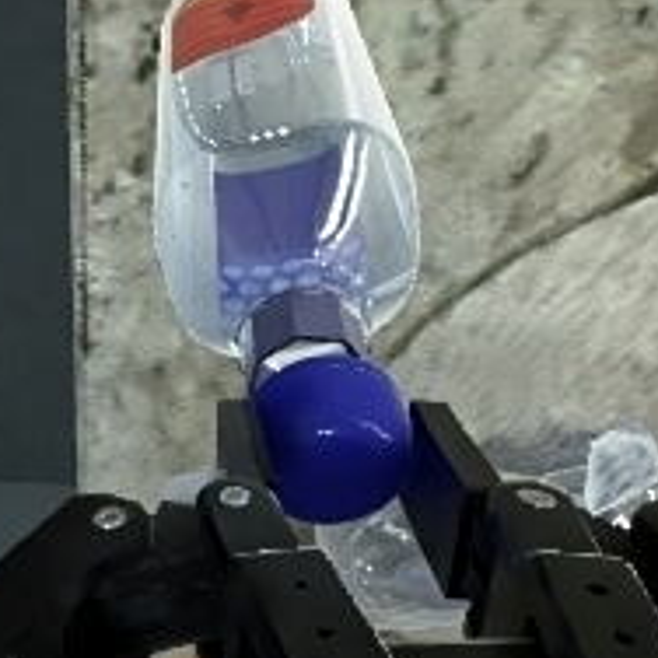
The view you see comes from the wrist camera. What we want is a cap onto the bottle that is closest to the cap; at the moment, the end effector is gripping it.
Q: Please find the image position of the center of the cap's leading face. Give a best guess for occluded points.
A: x=322, y=409
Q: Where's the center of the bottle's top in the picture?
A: x=308, y=383
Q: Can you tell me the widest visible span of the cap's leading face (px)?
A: 154
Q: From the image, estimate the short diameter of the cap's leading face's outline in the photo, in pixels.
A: 109
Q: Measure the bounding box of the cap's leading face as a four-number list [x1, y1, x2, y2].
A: [245, 350, 398, 461]
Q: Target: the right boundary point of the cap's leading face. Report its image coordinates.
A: x=399, y=395
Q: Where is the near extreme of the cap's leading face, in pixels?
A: x=313, y=351
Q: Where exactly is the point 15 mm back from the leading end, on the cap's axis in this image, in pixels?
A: x=332, y=462
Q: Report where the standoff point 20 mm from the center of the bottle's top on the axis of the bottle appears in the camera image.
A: x=318, y=450
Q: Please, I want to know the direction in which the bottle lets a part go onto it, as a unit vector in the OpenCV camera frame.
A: [0.01, -0.72, 0.70]
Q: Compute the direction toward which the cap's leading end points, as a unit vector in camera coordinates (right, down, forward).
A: [-0.01, -0.72, 0.70]
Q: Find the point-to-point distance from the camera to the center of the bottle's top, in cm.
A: 18.5 cm
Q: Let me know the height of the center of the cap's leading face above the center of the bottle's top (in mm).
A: 8.5
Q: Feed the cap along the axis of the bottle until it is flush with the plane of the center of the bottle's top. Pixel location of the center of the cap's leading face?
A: x=317, y=382
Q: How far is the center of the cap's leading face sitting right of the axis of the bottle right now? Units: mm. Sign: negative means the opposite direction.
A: 1.9
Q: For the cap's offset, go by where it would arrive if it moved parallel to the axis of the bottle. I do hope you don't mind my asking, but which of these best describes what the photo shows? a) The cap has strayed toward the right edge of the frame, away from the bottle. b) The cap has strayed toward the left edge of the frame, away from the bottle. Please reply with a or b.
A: a
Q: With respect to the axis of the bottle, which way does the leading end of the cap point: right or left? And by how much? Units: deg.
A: 1° left
